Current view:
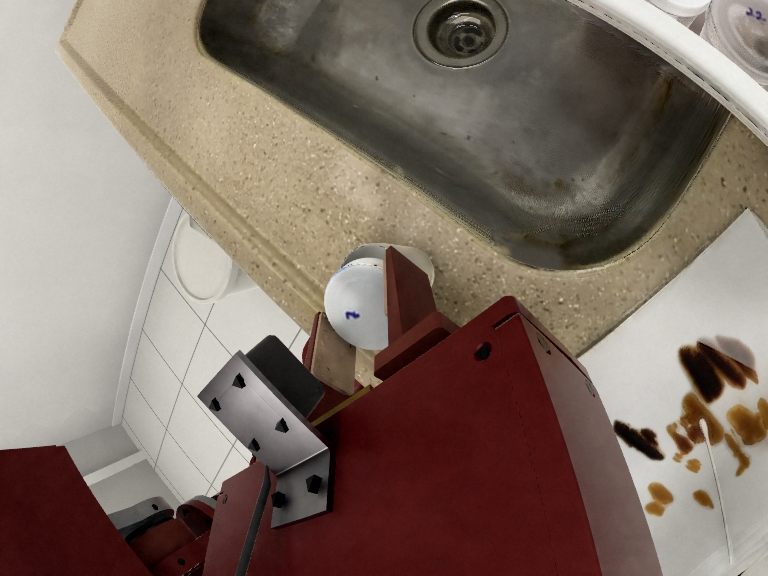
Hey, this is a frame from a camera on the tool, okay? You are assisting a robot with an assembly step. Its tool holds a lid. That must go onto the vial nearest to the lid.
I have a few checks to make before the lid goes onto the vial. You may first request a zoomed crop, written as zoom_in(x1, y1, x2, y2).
zoom_in(300, 200, 480, 380)
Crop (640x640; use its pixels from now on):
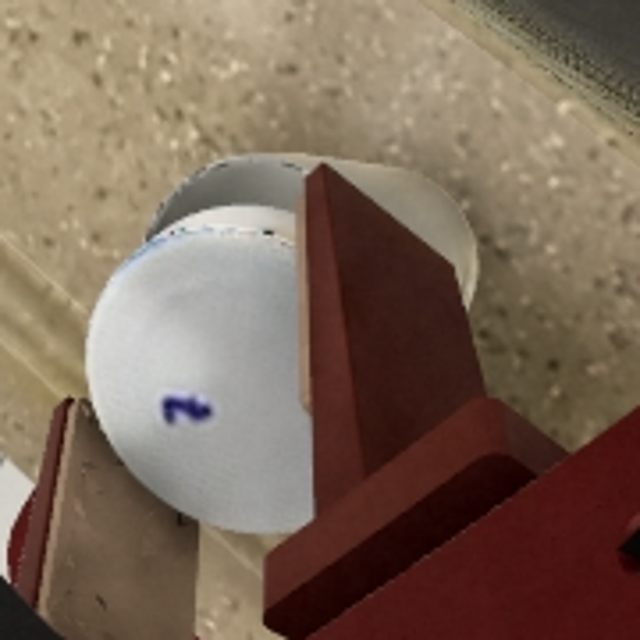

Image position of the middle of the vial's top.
x=255, y=295

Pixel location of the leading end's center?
x=260, y=360

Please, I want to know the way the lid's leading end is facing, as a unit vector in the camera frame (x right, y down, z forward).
[0.30, -0.33, 0.89]

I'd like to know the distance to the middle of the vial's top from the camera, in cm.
19.2 cm

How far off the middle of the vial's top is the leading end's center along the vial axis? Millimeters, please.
8 mm

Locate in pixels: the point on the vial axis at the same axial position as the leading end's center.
x=231, y=300

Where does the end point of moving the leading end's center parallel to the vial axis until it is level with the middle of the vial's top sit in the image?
x=283, y=352

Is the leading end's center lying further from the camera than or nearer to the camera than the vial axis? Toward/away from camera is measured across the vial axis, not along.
Nearer

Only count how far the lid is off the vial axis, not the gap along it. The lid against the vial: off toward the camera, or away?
toward the camera

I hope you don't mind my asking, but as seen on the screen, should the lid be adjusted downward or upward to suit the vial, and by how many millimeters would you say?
Upward, 9 mm

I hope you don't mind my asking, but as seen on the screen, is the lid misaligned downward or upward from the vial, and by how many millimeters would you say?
Downward, 9 mm

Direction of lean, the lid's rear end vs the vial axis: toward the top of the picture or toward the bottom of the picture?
Down

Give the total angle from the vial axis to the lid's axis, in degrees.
14°
